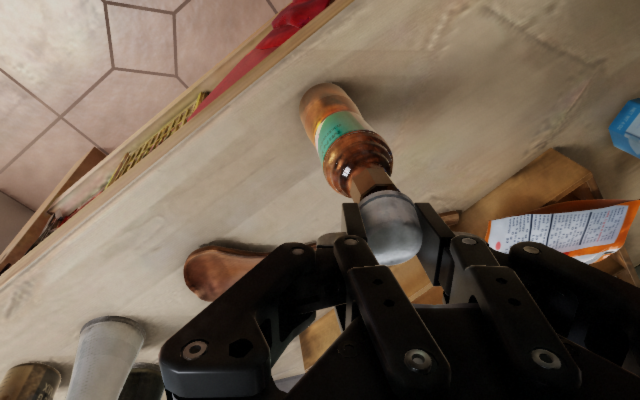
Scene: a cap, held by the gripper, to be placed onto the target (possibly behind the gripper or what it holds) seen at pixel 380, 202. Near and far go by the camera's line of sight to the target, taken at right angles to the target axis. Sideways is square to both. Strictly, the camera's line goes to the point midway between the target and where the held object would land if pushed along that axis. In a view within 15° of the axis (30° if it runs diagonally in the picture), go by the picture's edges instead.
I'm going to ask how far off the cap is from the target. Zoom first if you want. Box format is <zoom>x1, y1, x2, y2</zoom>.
<zoom>330, 150, 470, 290</zoom>
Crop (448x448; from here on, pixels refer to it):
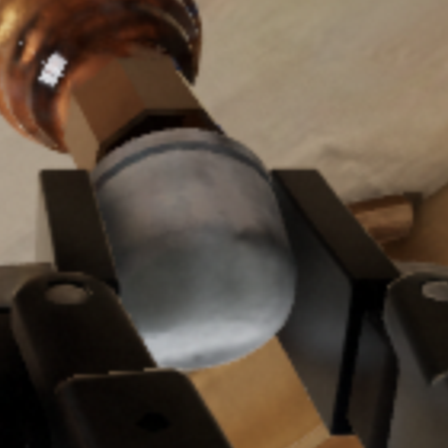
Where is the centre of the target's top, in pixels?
(160, 168)
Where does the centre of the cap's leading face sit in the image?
(173, 209)
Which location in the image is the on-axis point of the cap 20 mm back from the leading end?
(196, 302)
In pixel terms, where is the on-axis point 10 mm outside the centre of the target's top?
(181, 204)
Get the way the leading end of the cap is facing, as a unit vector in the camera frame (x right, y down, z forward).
[-0.01, -0.59, 0.81]
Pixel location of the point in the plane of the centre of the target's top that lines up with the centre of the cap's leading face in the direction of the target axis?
(141, 153)
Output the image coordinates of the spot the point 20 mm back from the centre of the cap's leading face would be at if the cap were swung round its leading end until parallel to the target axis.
(223, 295)
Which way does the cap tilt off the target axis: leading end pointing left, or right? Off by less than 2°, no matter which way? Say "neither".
Right
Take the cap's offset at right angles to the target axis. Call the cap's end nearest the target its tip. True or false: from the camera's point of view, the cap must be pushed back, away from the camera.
True
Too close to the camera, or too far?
Too close.
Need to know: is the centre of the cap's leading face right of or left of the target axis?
Left
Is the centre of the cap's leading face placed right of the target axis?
No
